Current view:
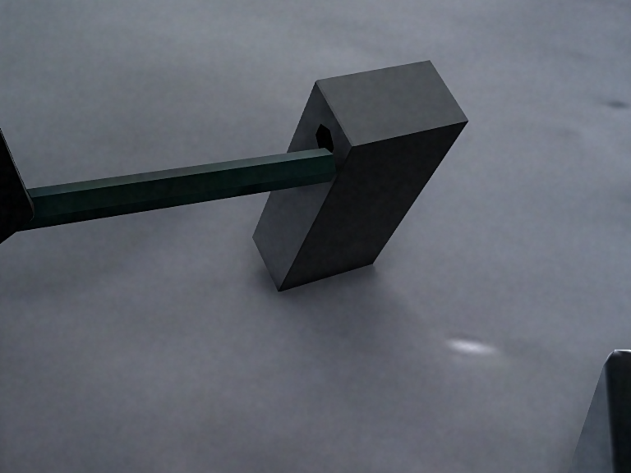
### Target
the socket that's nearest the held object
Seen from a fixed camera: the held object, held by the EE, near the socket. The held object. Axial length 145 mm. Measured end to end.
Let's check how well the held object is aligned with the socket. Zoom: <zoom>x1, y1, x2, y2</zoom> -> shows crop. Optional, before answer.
<zoom>200, 80, 380, 260</zoom>
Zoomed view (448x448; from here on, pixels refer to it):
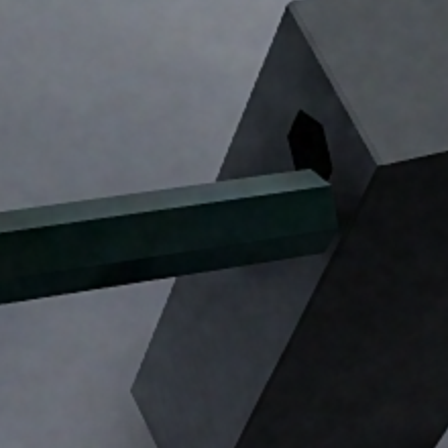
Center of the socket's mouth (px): (309, 152)
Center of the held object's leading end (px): (317, 210)
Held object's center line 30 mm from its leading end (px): (17, 255)
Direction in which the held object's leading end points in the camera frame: [0.88, -0.17, 0.44]
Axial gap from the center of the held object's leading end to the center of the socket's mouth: 2.9 mm
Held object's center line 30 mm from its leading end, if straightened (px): (23, 278)
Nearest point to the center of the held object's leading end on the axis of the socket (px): (283, 158)

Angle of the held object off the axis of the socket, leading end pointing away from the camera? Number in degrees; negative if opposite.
-0.7

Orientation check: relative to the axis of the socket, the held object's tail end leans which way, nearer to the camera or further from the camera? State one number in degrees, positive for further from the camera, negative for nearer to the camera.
0.7

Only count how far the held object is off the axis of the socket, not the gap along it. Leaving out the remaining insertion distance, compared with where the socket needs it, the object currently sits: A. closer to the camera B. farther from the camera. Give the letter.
A

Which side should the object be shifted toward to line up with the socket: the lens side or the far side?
the far side

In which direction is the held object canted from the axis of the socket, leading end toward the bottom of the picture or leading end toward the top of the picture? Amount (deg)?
Down, 4.0°

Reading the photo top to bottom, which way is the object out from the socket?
Toward the bottom

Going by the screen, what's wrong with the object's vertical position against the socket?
It's low
